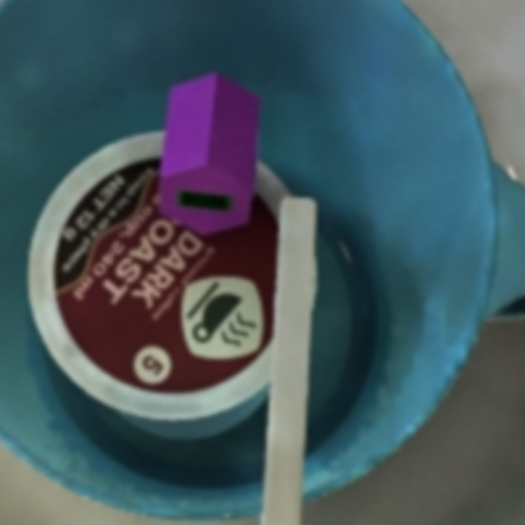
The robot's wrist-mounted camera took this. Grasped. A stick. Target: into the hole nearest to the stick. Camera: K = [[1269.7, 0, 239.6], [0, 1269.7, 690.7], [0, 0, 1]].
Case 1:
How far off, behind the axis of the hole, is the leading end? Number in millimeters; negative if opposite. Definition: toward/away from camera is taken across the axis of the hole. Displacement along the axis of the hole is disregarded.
-7.9
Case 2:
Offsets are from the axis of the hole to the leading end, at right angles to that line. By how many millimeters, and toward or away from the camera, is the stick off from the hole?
7.9 mm toward the camera.
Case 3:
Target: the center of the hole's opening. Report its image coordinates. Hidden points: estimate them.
x=204, y=201
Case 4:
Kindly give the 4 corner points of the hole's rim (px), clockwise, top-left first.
x=182, y=191, x=227, y=196, x=226, y=210, x=182, y=205
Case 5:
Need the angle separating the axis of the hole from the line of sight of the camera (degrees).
50 degrees
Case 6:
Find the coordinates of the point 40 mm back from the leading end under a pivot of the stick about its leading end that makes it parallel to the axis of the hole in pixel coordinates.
x=278, y=454
